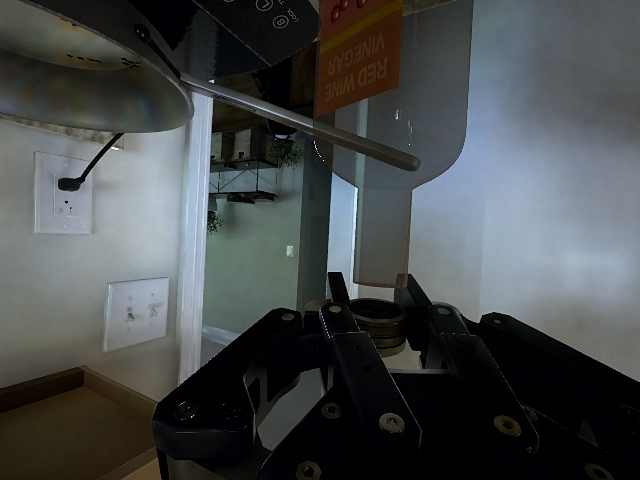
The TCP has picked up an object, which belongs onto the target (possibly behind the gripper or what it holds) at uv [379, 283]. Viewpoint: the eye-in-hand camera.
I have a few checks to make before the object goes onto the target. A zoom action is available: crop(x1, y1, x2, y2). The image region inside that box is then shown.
crop(320, 260, 420, 360)
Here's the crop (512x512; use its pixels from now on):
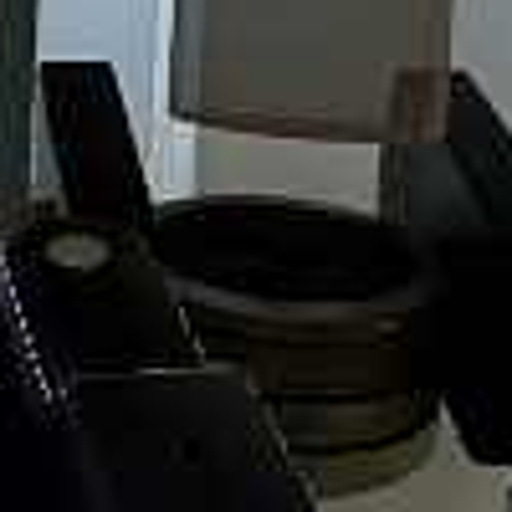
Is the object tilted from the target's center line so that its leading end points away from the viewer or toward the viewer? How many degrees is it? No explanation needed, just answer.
toward, 9 deg
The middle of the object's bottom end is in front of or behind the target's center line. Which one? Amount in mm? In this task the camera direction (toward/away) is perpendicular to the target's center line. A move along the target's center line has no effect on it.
Unclear from this view: somewhere between 10.0 mm in front and 5.0 mm behind. I'd look again from closer, or from another side.
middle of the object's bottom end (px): (279, 249)
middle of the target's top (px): (304, 120)
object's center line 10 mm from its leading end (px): (272, 351)
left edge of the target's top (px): (166, 109)
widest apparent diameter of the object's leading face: 341 px
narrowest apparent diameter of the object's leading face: 121 px
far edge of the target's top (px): (304, 103)
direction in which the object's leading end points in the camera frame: [0.04, -0.99, -0.16]
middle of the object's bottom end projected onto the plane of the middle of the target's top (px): (287, 116)
